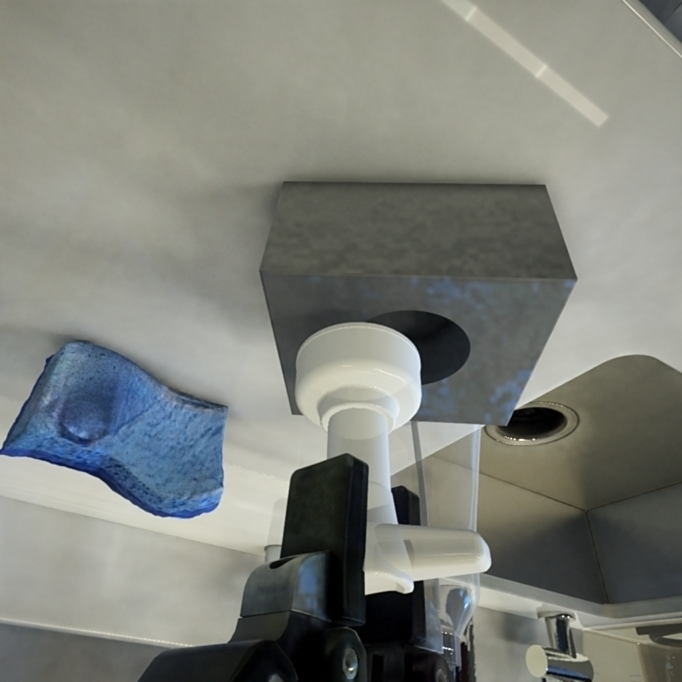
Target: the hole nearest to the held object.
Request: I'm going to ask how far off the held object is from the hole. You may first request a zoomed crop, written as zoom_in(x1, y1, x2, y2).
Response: zoom_in(160, 230, 480, 550)
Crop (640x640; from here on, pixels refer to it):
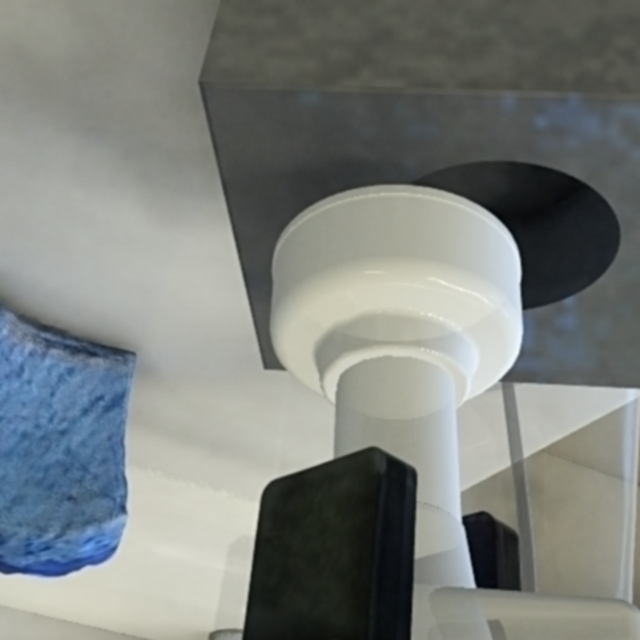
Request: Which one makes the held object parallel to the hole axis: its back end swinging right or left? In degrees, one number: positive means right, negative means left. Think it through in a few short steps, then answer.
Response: Leading end at (395, 269)
30 mm back along its center line: (394, 425)
If it were straight, that would be at (384, 431)
The difference has a component of 9.7 px right
At about 6.68 px/mm, that's 9.7 / 6.68 = 1.5 mm
Its back end leans asin(1.5 / 30) = 3° that way, so its leading end points left
Final answer: -3
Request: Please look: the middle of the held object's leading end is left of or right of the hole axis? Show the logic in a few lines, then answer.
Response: Leading end at (395, 269), hole at (494, 243)
Gap along the axis ≈ 6.9 mm
Pushed straight in, it lands at (398, 238)
Its miss has a component of 96.6 px left
Scale that way ≈ 5.75 px/mm
Offset = 96.6 / 5.75 = 16.8 mm
Final answer: Left
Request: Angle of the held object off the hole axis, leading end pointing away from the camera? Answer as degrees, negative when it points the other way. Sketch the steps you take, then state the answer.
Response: If it were straight, the held object would be seen about 54° from end-on
It's seen about 51° from end-on
Its back end leans 54 - 51 = 3° towards the camera, so its leading end points away from the camera
Final answer: +3
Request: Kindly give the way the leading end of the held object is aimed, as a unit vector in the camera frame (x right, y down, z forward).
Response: [0.03, -0.74, 0.67]
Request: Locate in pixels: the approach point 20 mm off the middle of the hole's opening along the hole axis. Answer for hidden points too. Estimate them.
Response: (495, 342)
